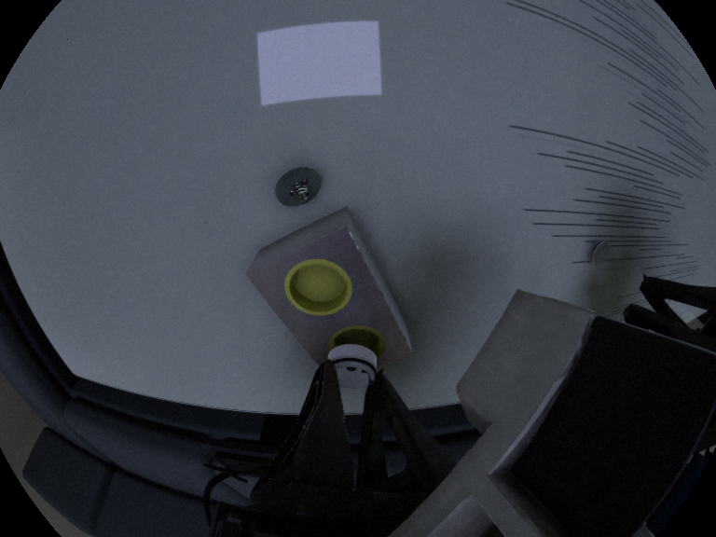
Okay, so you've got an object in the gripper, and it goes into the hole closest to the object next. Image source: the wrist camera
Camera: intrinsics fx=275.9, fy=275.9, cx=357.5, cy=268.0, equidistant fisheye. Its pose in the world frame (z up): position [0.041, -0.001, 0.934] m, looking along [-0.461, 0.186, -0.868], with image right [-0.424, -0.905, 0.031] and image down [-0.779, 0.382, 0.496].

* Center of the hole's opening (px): (357, 346)
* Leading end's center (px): (352, 358)
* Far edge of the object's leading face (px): (352, 370)
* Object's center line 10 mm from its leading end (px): (351, 373)
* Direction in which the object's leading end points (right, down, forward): [0.04, -0.59, 0.80]
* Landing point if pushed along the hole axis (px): (352, 351)
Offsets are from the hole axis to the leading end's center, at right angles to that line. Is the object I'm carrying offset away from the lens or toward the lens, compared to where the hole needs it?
It's offset away from the lens.
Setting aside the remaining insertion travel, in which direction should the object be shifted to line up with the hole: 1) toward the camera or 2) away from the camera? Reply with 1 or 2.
1
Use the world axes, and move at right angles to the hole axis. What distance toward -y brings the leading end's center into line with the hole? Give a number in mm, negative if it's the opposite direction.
4
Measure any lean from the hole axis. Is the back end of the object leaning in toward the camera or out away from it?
away
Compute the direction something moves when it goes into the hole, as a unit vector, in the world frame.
[0.00, 0.00, -1.00]
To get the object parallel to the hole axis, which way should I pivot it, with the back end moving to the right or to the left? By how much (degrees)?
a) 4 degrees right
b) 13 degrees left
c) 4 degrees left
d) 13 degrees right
a
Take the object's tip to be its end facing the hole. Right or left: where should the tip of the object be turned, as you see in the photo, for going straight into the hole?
left
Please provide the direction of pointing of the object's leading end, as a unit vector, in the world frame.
[0.07, -0.12, -0.99]
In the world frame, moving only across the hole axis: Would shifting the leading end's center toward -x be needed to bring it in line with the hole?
No
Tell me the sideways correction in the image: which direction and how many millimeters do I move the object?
Right, 3 mm
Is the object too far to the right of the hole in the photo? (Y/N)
N
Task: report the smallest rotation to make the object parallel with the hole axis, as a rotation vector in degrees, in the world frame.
[7, 4, 0]
